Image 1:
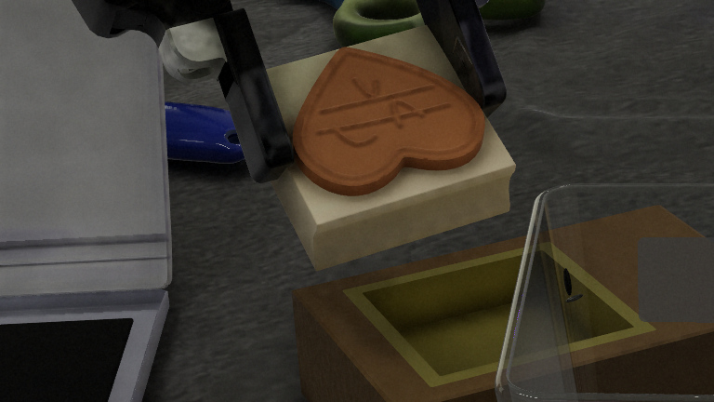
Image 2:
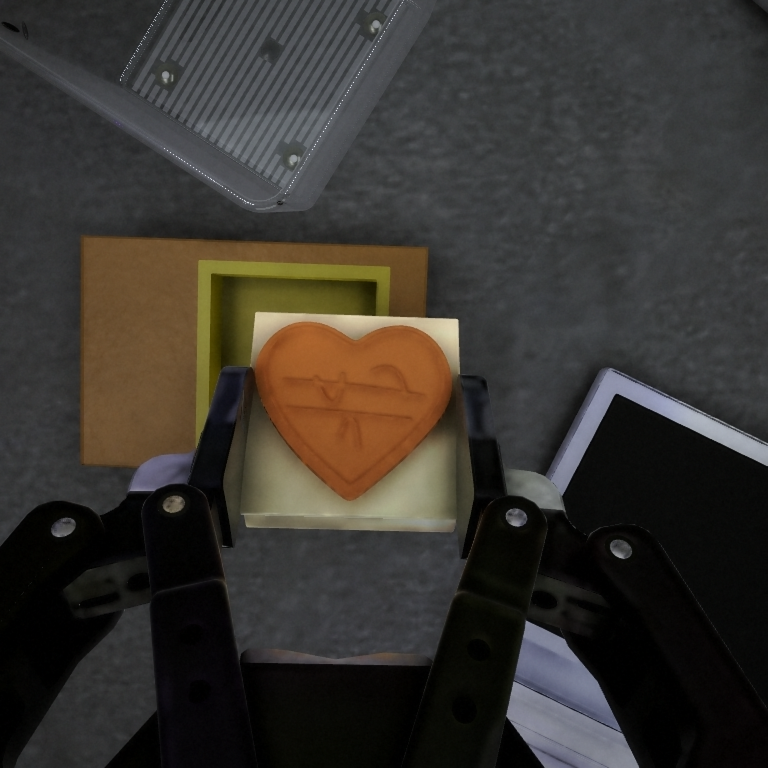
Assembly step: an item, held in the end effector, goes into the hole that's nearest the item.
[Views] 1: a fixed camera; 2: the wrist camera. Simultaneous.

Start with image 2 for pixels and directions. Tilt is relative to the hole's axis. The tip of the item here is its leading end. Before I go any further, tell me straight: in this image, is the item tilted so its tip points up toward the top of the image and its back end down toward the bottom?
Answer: No
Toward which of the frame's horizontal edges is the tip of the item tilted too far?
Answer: Toward the bottom edge
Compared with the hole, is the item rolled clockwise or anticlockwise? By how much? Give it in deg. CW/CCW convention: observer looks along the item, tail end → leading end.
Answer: anticlockwise, 1.3 deg
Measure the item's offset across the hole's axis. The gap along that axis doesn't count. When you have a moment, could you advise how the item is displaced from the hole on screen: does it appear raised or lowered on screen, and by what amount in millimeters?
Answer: Lowered, 17.3 mm
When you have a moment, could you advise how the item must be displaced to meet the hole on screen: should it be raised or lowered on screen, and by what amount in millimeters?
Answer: Raised, 17.3 mm
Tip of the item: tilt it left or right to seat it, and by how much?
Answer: Right by 4.9°
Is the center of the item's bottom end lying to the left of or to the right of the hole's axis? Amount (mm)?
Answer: right, 22.9 mm
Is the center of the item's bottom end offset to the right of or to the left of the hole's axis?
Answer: right
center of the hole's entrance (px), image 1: (494, 309)
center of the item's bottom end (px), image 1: (372, 167)
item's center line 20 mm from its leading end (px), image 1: (376, 113)
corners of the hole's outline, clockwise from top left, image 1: (361, 292), (542, 250), (634, 327), (439, 376)
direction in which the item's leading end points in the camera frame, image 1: [-0.03, 0.64, 0.77]
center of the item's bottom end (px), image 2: (353, 432)
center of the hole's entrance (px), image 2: (291, 359)
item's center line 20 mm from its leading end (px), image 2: (354, 406)
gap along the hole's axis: 38.1 mm
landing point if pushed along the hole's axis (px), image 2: (364, 414)
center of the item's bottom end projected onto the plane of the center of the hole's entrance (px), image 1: (383, 304)
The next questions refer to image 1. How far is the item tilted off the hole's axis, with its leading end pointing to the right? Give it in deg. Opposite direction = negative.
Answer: -6.0
